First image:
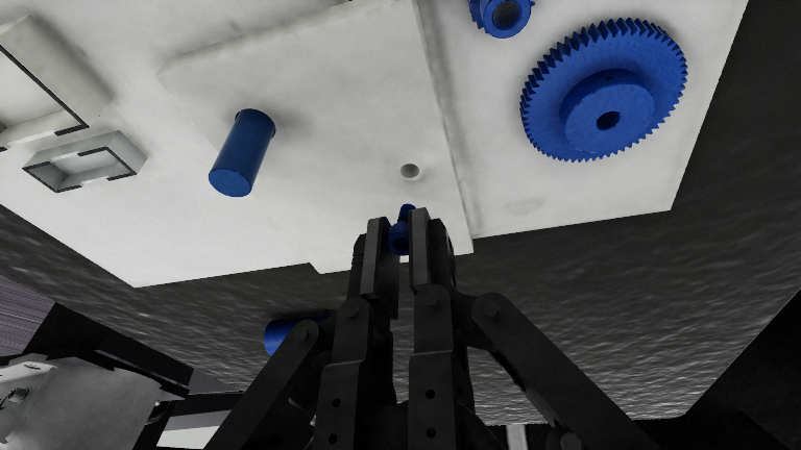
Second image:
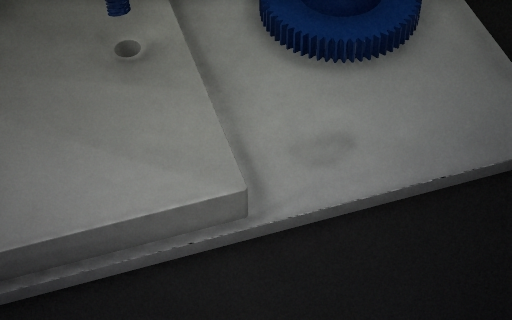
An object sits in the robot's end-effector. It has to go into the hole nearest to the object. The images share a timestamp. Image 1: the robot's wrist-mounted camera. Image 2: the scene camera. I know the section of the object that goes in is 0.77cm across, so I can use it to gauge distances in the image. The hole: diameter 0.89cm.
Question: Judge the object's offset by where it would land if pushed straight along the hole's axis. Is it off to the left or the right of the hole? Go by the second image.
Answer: left
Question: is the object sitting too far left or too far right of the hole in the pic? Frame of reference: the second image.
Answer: too far left
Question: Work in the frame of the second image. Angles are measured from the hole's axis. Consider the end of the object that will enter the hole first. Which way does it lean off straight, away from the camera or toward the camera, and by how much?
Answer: Toward the camera, 18°
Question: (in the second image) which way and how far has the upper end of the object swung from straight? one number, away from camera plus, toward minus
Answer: +18°
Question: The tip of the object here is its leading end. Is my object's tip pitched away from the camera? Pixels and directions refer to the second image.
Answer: No.
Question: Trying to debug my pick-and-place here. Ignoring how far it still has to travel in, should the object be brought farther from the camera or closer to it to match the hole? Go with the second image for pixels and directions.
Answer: Farther
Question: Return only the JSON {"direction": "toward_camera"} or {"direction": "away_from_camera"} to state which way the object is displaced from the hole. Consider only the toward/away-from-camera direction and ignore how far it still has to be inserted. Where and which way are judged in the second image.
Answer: {"direction": "toward_camera"}
